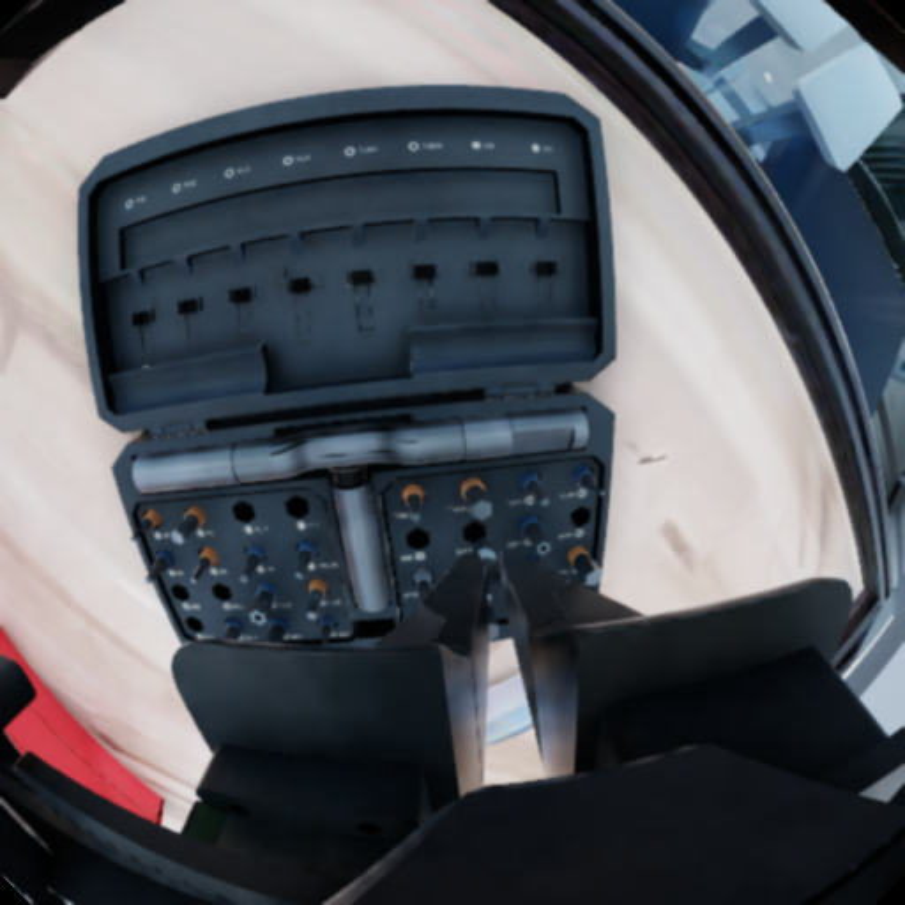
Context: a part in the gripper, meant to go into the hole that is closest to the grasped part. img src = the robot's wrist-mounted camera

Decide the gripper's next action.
Tilt the part's rear end 15.8° away from the camera, pivoting on its leading end. Move the part 3 mm away from the camera. Then guide it straight in.
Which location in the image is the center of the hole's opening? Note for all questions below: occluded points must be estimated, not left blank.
(474, 532)
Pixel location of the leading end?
(482, 549)
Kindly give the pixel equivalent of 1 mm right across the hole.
3.2
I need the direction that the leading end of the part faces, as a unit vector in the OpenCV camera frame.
[-0.02, -0.07, 1.00]
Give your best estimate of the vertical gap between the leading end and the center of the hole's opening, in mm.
15 mm
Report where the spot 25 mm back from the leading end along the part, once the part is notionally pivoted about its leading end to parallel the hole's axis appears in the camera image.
(502, 603)
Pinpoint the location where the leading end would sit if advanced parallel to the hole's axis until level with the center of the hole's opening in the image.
(472, 524)
